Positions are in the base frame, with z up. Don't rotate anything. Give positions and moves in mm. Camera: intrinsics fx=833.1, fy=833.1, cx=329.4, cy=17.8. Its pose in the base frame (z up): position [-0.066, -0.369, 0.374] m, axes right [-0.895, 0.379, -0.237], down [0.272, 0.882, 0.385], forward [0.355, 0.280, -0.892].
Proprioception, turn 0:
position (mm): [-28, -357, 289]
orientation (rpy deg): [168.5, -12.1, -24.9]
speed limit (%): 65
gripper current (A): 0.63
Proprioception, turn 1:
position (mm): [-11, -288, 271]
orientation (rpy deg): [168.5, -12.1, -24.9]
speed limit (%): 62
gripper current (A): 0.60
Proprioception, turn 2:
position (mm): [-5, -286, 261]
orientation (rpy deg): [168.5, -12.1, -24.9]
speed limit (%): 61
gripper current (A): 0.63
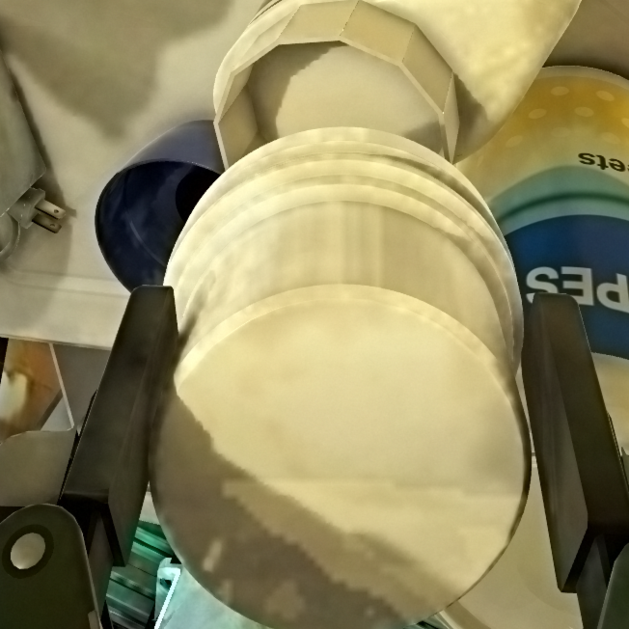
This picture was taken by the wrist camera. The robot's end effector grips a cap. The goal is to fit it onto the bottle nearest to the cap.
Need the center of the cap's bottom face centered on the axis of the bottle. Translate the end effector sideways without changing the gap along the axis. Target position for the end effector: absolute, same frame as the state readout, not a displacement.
[3, -299, 261]
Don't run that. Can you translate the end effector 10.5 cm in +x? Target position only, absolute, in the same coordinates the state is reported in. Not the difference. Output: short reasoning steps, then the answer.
Now at [-5, -286, 261]
Move by [105, 0, 0]
x: -5 + 105 = 100
y: -286 + 0 = -286
z: 261 + 0 = 261
Answer: [100, -286, 261]
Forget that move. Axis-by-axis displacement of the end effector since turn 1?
[6, 2, -10]
